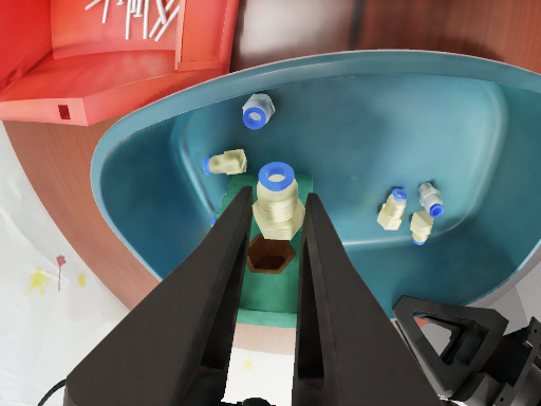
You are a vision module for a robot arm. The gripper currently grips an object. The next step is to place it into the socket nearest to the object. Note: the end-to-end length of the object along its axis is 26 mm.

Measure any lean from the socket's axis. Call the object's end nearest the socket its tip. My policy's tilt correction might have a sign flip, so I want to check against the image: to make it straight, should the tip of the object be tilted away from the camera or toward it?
The tip should be tilted toward the camera.
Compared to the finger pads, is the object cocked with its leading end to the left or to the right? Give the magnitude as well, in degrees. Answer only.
6 deg right
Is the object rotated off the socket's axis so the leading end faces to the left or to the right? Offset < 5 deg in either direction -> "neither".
neither
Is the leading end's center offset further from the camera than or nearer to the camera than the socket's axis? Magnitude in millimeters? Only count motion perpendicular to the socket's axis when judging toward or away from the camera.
1 mm nearer
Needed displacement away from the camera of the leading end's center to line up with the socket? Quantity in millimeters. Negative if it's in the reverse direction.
1
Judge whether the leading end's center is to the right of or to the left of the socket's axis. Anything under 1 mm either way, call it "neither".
Right
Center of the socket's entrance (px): x=268, y=252
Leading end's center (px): x=279, y=221
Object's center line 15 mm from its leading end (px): x=277, y=196
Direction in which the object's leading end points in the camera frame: [0.07, 0.60, 0.80]
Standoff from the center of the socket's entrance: 20 mm
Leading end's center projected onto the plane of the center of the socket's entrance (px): x=281, y=252
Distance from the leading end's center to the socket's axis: 6 mm
